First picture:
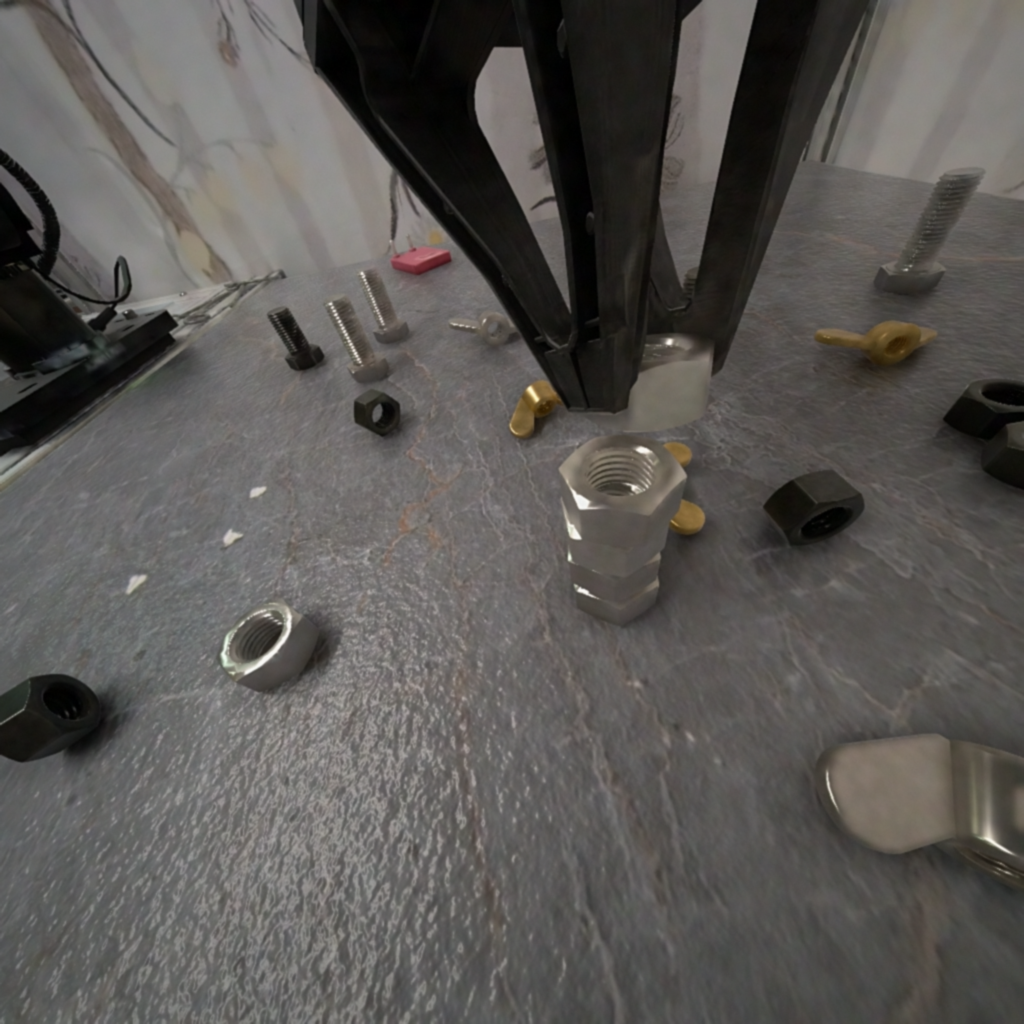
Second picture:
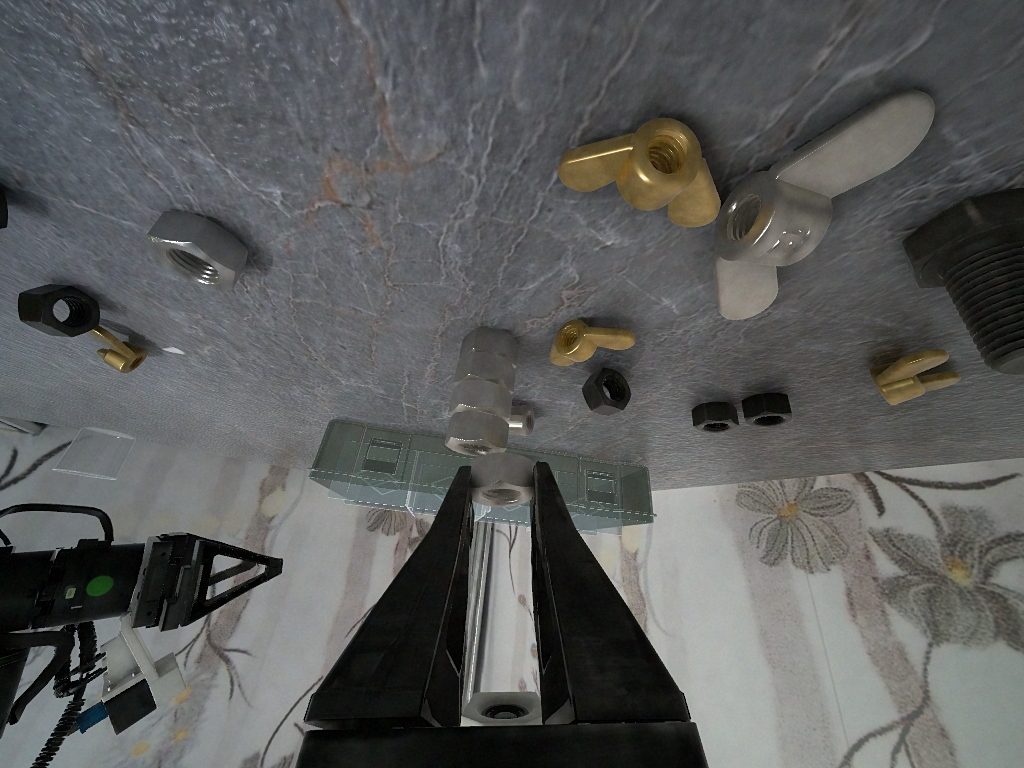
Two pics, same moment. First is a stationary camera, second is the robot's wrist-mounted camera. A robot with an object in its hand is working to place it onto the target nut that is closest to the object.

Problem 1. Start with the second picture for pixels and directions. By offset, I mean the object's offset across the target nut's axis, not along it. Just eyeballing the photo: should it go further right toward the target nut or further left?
It should go further left.
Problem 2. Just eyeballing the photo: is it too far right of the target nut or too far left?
It's too far right.
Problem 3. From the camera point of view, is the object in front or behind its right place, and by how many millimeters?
In front, 5.6 mm
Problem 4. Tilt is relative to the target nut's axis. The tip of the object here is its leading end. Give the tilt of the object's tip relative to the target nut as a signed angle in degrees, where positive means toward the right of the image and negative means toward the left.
-5.7°
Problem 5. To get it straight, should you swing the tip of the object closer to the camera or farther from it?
closer
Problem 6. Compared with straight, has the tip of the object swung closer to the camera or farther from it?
farther
